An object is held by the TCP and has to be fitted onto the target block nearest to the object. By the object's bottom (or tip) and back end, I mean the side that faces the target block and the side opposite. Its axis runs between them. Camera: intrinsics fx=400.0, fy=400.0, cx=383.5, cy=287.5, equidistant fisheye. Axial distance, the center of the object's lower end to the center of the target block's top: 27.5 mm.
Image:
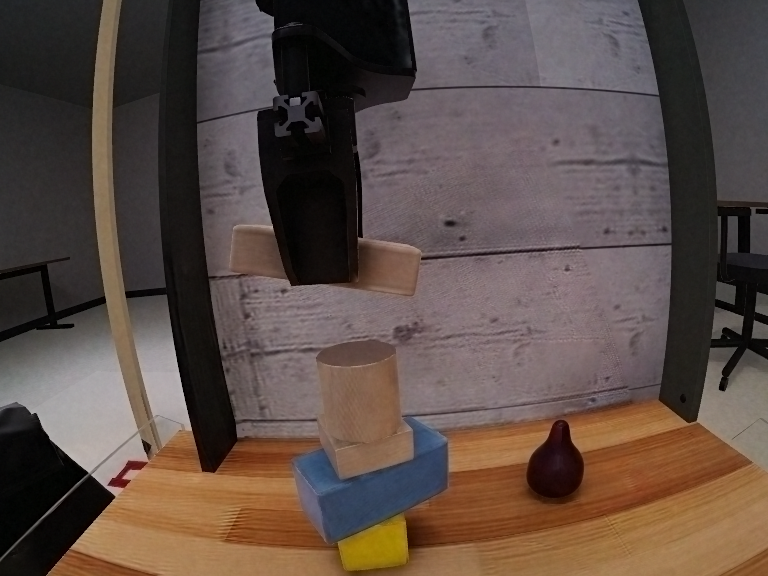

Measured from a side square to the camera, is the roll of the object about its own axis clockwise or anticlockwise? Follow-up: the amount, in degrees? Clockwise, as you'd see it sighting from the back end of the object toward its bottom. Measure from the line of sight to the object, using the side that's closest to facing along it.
Clockwise, 4°

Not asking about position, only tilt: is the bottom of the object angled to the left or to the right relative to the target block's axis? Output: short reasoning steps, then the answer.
Bottom at (323, 278)
10 mm back along its center line: (327, 250)
If it were straight, that would be at (320, 250)
The difference has a component of 6.6 px to the right
At about 2.86 px/mm, that's 6.6 / 2.86 = 2.3 mm
Its back end leans asin(2.3 / 10) = 13° that way, so its bottom points to the left
=> Left

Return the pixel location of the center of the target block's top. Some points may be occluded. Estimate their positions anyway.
(356, 352)

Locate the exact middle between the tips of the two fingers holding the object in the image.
(327, 270)

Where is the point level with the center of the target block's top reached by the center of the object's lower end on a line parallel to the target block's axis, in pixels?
(332, 352)

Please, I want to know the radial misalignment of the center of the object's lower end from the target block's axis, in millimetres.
8.7 mm
